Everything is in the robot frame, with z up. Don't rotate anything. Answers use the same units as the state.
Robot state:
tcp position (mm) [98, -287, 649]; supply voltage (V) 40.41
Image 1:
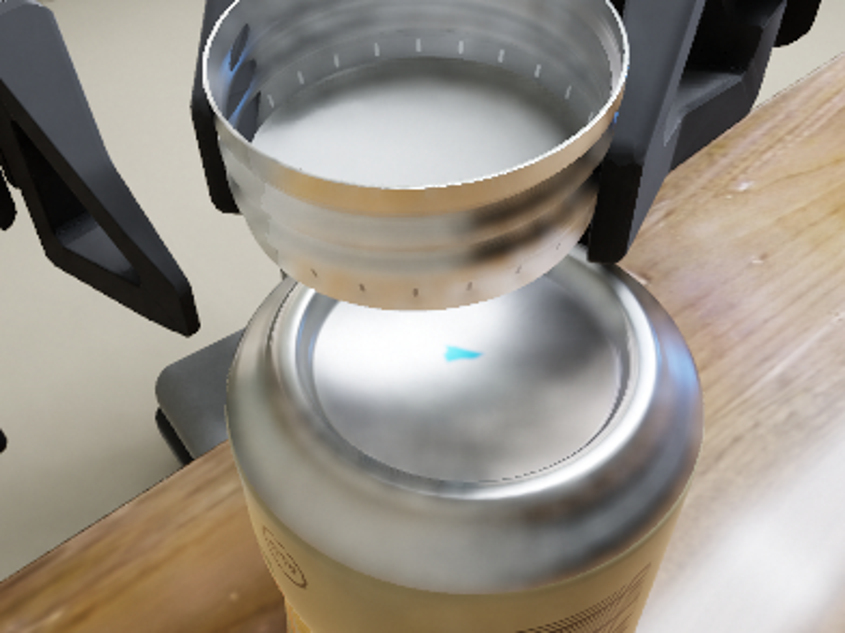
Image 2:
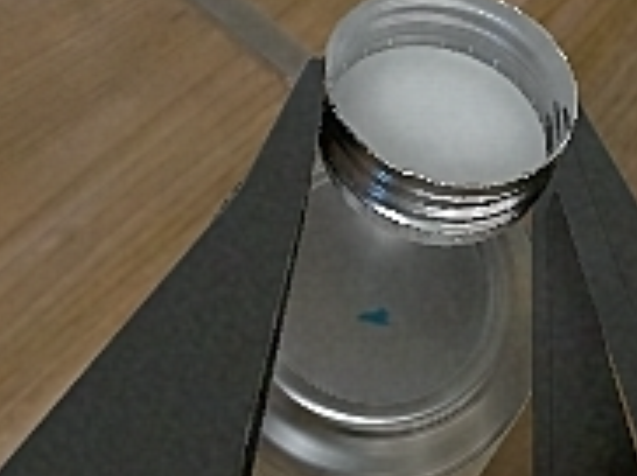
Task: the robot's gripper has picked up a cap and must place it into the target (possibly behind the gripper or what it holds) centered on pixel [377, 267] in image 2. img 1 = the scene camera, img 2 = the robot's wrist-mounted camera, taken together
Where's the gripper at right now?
[98, -287, 649]

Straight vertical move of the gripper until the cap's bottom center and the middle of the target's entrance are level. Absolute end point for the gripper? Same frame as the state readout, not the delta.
[98, -287, 618]
